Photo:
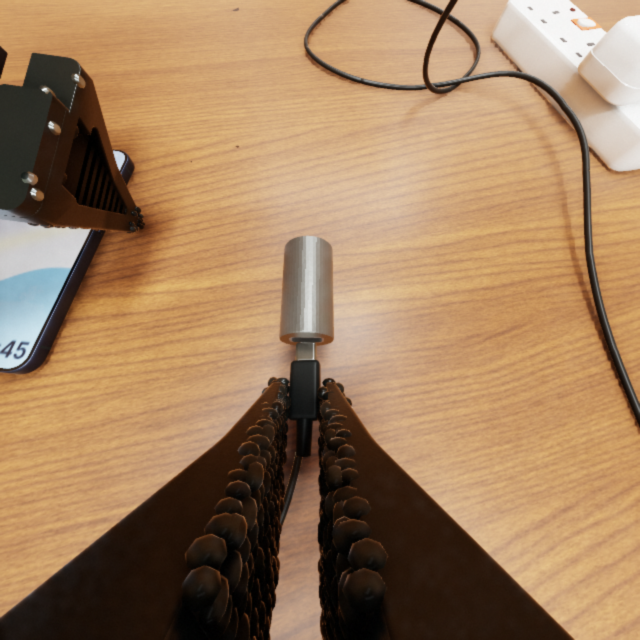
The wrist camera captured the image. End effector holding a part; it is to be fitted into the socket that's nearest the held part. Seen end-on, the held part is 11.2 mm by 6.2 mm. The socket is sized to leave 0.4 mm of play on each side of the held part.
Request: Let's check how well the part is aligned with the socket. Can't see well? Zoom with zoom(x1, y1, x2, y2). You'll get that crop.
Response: zoom(230, 320, 400, 490)
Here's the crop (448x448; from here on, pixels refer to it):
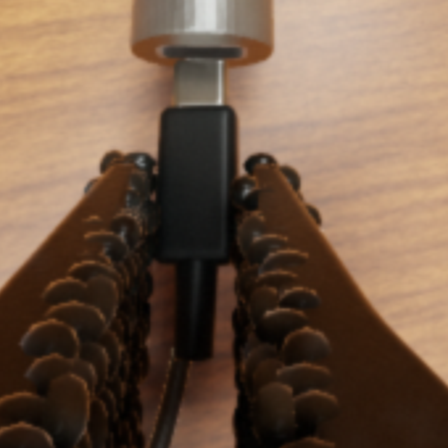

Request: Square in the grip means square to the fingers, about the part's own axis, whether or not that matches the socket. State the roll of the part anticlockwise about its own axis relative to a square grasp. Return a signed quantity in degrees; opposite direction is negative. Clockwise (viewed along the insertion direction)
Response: +10

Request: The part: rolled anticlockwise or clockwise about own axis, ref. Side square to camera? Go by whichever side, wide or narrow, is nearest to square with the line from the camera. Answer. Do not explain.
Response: Anticlockwise

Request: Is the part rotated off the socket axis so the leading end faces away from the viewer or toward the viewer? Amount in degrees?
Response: Away, 5 degrees

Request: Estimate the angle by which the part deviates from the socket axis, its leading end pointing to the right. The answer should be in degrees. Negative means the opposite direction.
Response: 0

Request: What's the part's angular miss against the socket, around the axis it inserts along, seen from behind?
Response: 9 degrees counterclockwise

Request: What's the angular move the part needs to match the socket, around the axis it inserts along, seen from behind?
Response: 9 degrees clockwise

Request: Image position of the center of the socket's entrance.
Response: (202, 52)

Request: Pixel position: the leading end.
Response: (201, 59)

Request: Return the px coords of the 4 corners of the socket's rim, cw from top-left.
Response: (159, 45), (243, 46), (241, 58), (163, 58)

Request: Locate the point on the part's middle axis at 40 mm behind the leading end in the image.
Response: (193, 360)

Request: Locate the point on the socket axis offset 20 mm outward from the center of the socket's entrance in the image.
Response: (199, 192)

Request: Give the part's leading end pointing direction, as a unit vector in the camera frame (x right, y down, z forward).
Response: [0.00, -0.91, 0.41]

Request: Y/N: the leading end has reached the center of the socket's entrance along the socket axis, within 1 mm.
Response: Yes

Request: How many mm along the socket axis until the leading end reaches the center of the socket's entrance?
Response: 1 mm

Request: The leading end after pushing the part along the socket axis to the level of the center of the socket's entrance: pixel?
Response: (201, 55)

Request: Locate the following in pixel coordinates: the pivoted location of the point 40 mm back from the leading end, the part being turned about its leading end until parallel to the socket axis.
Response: (194, 356)
